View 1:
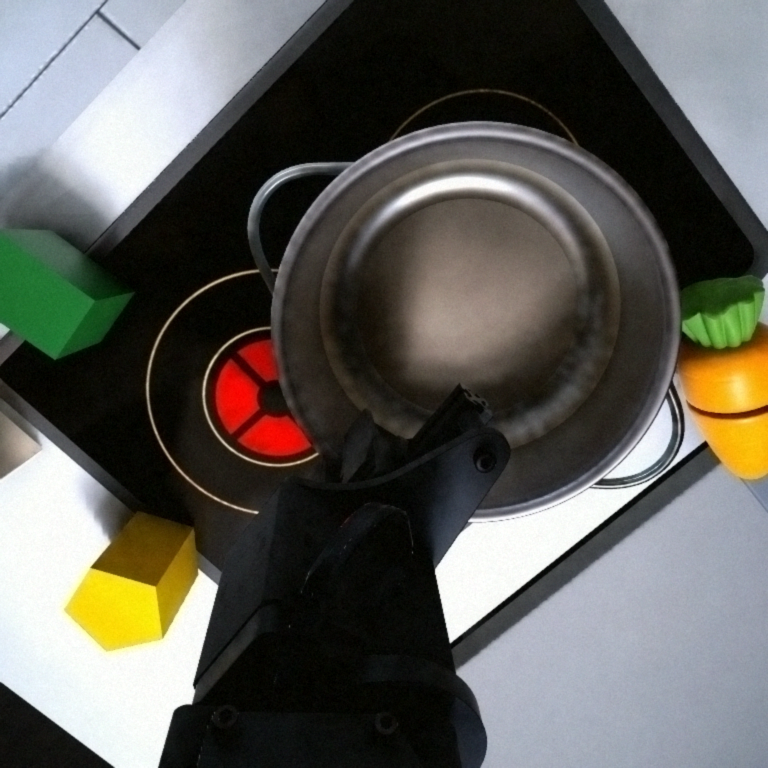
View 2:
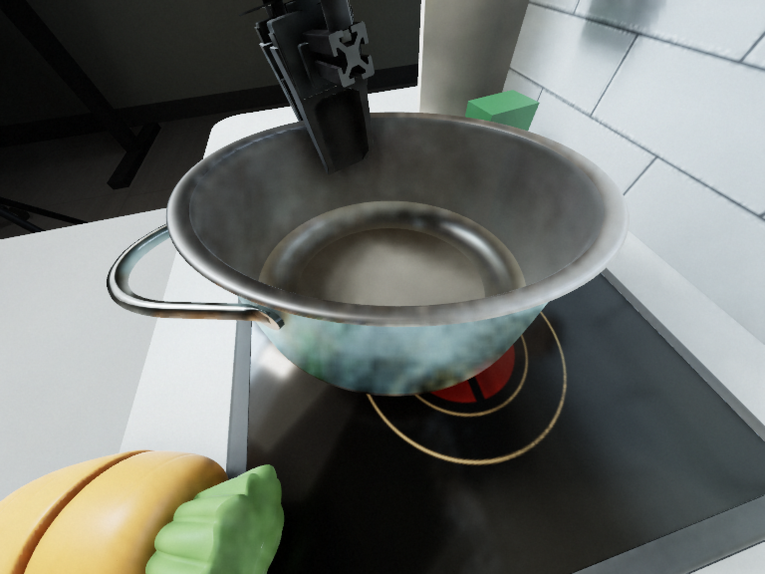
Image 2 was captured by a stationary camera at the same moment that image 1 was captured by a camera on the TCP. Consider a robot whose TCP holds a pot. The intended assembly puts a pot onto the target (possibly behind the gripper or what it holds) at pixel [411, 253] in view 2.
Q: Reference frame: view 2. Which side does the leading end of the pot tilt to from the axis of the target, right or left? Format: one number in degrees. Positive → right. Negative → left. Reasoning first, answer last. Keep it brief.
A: Leading end at (390, 280)
50 mm back along its center line: (392, 169)
If it were straight, that would be at (386, 182)
The difference has a component of 4.8 px right
At about 3.25 px/mm, that's 4.8 / 3.25 = 1.5 mm
Its tail end leans asin(1.5 / 50) = 2° that way, so its leading end points left
Answer: -2
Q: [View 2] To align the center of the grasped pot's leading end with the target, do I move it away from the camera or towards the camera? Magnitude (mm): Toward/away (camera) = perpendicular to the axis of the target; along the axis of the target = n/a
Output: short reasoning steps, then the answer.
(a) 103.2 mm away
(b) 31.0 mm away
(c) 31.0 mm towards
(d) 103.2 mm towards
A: Leading end at (390, 280), target at (411, 253)
Gap along the axis ≈ 15.6 mm
Pushed straight on, it lands at (390, 298)
Its miss has a component of 45.2 px towards the camera
Scale that way ≈ 1.46 px/mm
Offset = 45.2 / 1.46 = 31.0 mm
Answer: b
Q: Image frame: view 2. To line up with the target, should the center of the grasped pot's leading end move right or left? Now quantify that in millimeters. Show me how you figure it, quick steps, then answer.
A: Leading end at (390, 280), target at (411, 253)
Gap along the axis ≈ 15.6 mm
Pushed straight on, it lands at (390, 298)
Its miss has a component of 19.3 px left
Scale that way ≈ 1.84 px/mm
Offset = 19.3 / 1.84 = 10.5 mm
Answer: Right, 10.5 mm
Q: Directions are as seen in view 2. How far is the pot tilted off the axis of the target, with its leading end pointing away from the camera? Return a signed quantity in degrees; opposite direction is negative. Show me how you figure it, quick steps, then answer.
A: If it were straight, the pot would be seen about 36° from end-on
It's seen about 45° from end-on
Its tail end leans 45 - 36 = 9° away from the camera, so its leading end points towards the camera
Answer: -9
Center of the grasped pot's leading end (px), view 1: (464, 312)
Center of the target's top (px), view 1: (379, 315)
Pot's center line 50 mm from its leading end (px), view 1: (467, 339)
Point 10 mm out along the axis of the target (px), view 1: (380, 319)
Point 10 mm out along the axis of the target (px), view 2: (412, 241)
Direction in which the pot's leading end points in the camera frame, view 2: [0.01, 0.69, 0.73]
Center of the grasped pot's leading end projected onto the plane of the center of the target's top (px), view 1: (458, 308)
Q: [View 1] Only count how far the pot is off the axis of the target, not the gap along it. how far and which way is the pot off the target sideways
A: 32.5 mm right
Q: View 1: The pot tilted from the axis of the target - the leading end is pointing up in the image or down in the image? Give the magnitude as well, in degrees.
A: Up, 2 degrees
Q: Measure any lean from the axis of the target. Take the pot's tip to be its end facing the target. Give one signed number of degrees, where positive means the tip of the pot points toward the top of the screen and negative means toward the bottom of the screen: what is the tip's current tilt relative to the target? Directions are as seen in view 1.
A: 2
